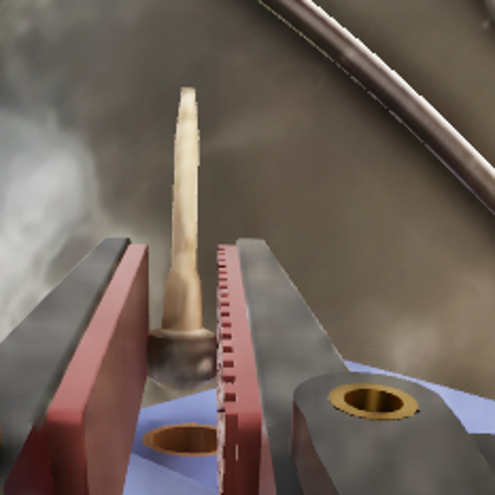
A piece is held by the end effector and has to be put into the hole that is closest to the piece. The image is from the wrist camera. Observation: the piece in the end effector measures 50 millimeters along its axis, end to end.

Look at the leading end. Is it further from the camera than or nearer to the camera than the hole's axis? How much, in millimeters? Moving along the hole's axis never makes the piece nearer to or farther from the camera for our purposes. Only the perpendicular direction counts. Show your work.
Leading end at [180, 385], hole at [191, 439]
Gap along the axis ≈ 8.6 mm
Pushed straight in, it lands at [180, 433]
Its miss has a component of 5.6 px further from the camera
Scale that way ≈ 2.03 px/mm
Offset = 5.6 / 2.03 = 2.8 mm
Answer: 2.8 mm further

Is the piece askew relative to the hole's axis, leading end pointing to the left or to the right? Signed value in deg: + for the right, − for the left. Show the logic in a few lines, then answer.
Leading end at [180, 385]
30 mm back along its center line: [185, 207]
If it were straight, that would be at [183, 207]
The difference has a component of 1.8 px to the right
At about 6.28 px/mm, that's 1.8 / 6.28 = 0.3 mm
Its back end leans asin(0.3 / 30) = 1° that way, so its leading end points to the left
Answer: -1
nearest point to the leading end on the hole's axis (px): [192, 390]
